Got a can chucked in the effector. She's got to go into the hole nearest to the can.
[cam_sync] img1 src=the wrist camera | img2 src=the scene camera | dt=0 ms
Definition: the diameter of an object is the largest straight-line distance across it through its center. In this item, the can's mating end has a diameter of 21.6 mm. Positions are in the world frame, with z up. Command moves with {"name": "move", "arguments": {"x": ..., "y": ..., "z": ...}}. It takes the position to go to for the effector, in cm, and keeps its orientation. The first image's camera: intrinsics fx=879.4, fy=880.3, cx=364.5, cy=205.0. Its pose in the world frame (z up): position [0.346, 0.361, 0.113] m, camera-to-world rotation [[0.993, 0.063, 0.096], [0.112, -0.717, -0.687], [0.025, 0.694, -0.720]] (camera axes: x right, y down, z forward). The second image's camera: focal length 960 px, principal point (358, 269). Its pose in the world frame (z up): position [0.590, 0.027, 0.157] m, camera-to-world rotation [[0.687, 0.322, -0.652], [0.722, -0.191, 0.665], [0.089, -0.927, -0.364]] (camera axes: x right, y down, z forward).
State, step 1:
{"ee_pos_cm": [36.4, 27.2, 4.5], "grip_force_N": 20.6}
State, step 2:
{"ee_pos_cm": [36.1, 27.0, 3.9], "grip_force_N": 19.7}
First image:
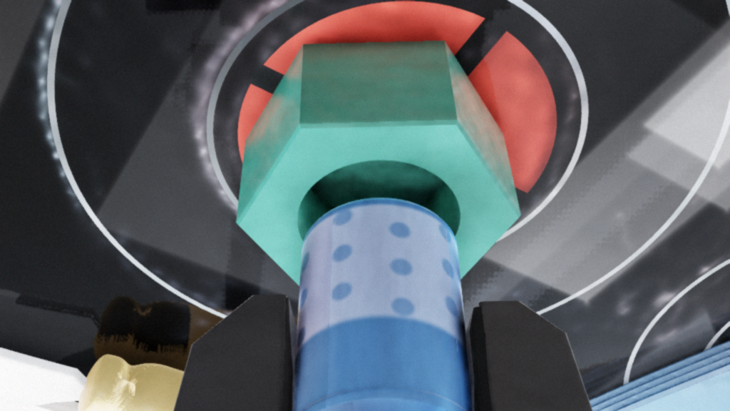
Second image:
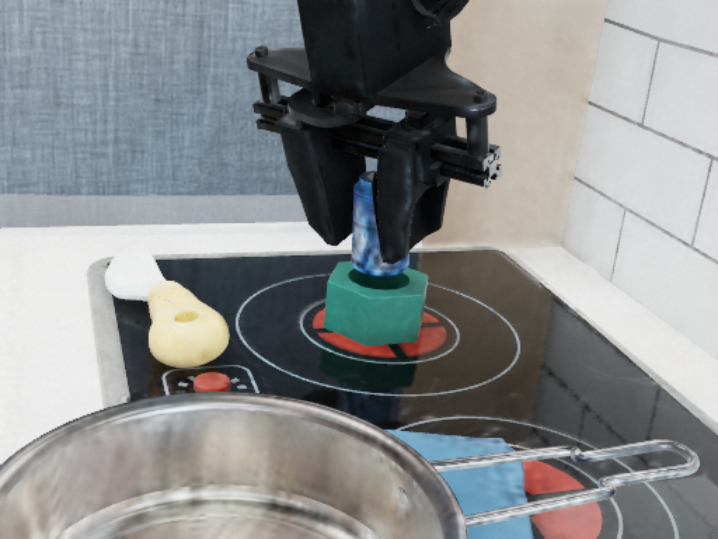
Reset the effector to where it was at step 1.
{"name": "move", "arguments": {"x": 36.4, "y": 27.2, "z": 4.5}}

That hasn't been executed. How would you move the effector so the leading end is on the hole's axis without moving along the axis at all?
{"name": "move", "arguments": {"x": 36.1, "y": 27.0, "z": 3.9}}

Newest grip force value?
19.7 N
